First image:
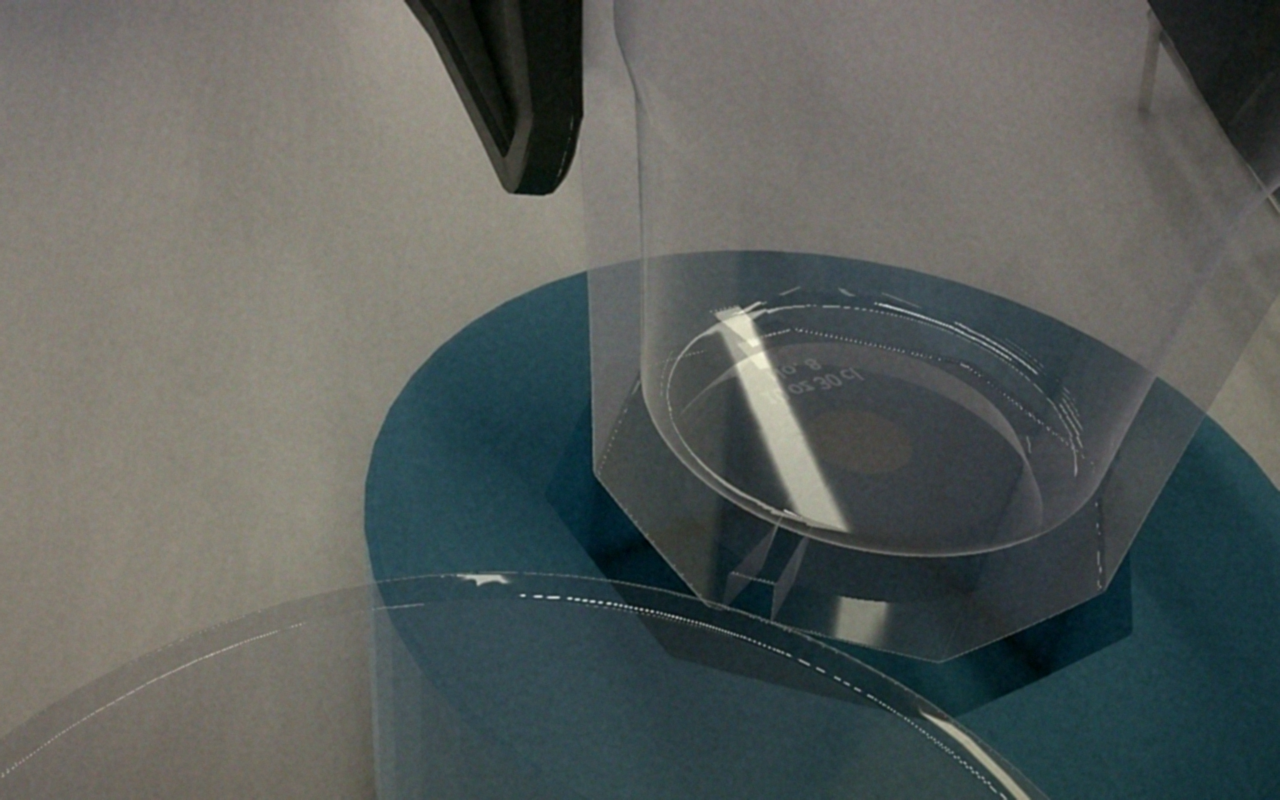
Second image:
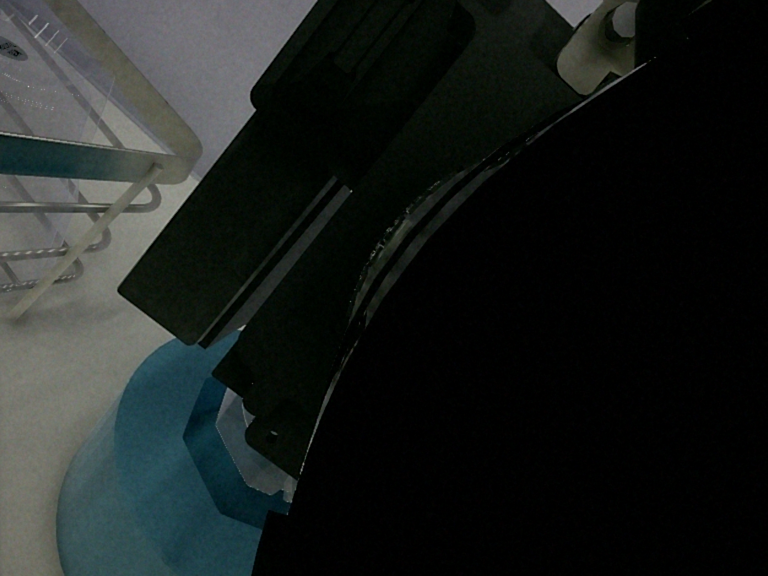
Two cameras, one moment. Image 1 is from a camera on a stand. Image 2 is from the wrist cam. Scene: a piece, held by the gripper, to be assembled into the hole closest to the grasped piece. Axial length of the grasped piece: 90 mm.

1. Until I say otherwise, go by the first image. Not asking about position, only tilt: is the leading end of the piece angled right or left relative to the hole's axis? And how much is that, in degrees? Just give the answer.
0 deg

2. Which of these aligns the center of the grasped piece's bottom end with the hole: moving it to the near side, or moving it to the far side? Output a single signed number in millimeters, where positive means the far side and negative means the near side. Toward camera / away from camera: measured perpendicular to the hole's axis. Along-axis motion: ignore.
+4.0

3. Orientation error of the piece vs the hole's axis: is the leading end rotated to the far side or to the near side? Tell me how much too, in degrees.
Near side, 1 deg

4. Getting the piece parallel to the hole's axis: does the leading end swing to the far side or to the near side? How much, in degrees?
Far side, 1 deg

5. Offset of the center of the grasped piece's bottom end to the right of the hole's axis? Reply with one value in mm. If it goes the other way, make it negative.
+0.7

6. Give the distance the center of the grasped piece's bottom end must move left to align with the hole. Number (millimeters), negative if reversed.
+0.7
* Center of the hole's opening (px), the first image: [844, 487]
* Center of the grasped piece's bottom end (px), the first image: [853, 470]
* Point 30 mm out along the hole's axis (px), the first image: [889, 292]
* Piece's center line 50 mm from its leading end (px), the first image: [943, 97]
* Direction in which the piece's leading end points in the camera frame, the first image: [-0.10, 0.81, 0.58]
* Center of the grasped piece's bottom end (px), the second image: [288, 430]
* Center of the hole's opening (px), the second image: [274, 442]
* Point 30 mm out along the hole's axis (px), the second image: [316, 402]
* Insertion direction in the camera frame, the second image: [-0.65, 0.66, 0.38]
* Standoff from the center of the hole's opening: 6.1 mm
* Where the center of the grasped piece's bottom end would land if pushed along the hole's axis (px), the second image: [280, 437]
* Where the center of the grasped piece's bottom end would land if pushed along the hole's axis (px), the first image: [845, 507]
